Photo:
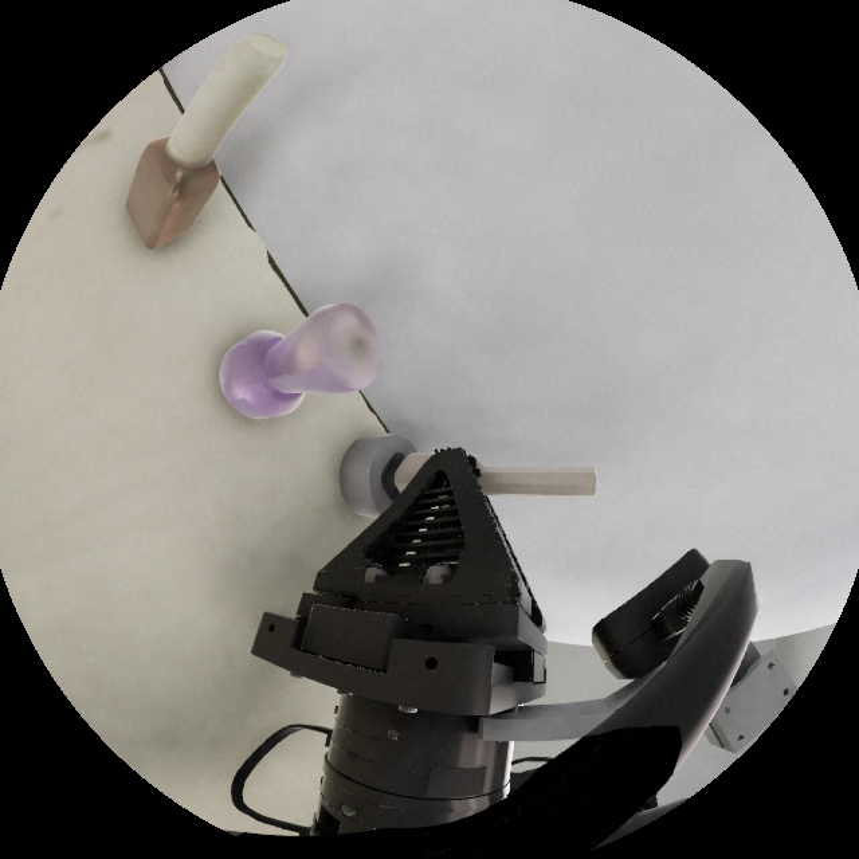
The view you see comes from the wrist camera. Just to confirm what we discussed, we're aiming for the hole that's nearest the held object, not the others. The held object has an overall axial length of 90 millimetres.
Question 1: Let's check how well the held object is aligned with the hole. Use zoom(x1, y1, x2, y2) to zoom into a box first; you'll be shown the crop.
zoom(290, 320, 560, 590)
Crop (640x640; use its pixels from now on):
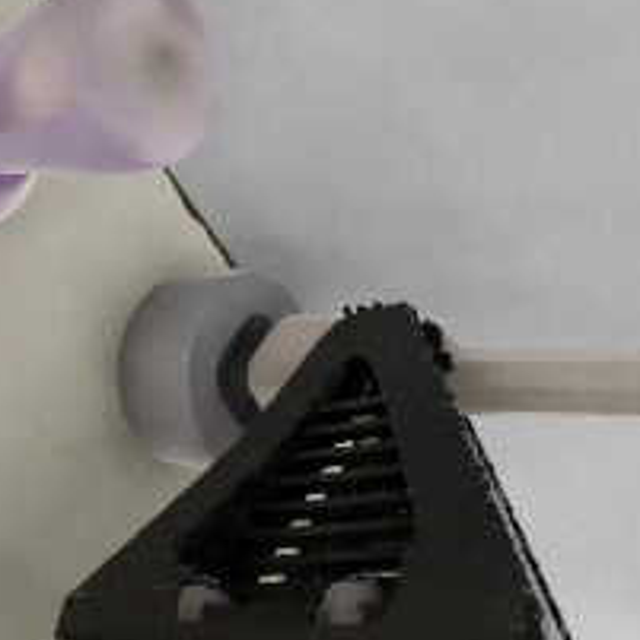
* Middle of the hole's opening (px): (257, 374)
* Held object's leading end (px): (279, 374)
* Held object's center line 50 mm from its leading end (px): (500, 383)
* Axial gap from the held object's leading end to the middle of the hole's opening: 0.0039 m
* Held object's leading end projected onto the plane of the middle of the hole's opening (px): (265, 373)
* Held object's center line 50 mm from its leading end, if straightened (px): (502, 384)
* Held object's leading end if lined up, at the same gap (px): (271, 375)

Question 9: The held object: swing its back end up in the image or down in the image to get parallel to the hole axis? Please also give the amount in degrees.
0°

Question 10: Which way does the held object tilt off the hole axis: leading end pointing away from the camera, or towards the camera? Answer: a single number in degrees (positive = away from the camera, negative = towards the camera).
1

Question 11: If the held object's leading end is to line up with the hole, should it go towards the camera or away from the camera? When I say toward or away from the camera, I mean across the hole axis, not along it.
Towards
